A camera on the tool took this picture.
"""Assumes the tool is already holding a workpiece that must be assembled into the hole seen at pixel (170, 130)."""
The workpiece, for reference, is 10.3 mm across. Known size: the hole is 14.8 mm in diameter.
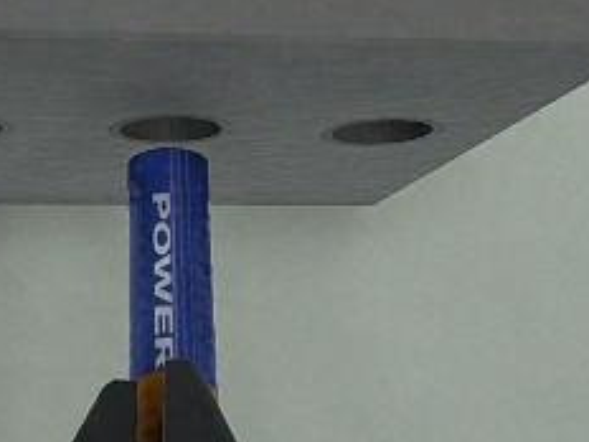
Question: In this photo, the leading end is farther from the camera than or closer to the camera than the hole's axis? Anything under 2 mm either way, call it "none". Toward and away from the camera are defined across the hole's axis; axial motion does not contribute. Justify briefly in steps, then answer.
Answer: Leading end at (167, 158), hole at (170, 130)
Gap along the axis ≈ 7.3 mm
Pushed straight in, it lands at (166, 103)
Its miss has a component of 26.8 px closer to the camera
Scale that way ≈ 1.82 px/mm
Offset = 26.8 / 1.82 = 14.7 mm
Answer: closer

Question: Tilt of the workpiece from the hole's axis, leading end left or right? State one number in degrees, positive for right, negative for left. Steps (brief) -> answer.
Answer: Leading end at (167, 158)
20 mm back along its center line: (171, 315)
If it were straight, that would be at (170, 320)
The difference has a component of 1.5 px right
At about 8.33 px/mm, that's 1.5 / 8.33 = 0.2 mm
Its tail end leans asin(0.2 / 20) = 1° that way, so its leading end points left
Answer: -1

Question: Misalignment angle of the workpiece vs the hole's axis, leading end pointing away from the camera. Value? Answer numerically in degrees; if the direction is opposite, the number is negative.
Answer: 11

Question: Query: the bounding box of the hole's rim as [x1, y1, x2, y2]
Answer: [119, 117, 222, 141]

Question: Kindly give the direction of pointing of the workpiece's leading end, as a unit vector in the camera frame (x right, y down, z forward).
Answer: [-0.02, -0.86, 0.51]
